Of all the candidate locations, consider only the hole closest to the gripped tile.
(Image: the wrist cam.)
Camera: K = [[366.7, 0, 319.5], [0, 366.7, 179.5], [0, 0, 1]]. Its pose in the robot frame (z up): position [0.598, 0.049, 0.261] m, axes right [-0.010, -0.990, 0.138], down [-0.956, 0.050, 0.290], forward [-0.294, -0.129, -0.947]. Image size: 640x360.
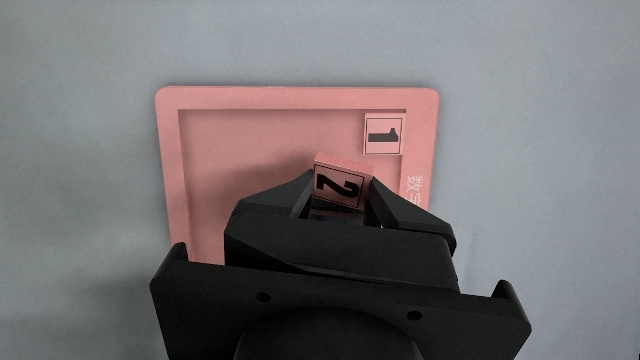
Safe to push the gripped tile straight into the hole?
No. Twist the gripped tile 11° counterclockwise, as seen from its rear end. Move the gripped tile 2 mm away from the camera. Then push it straight in.
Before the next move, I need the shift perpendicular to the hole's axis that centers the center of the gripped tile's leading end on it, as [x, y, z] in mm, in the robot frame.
[1.2, -0.2, -1.8]
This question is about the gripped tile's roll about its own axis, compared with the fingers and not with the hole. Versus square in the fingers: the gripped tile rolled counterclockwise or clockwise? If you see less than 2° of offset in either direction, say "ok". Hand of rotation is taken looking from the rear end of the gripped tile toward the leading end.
Clockwise
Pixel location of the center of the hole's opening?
(337, 203)
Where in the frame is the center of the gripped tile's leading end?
(338, 199)
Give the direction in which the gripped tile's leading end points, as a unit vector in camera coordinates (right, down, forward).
[-0.06, 0.65, 0.76]
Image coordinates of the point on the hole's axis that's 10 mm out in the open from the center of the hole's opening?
(338, 193)
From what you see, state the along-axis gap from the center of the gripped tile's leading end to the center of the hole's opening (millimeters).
7 mm
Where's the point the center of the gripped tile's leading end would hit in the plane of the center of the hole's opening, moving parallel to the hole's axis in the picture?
(337, 206)
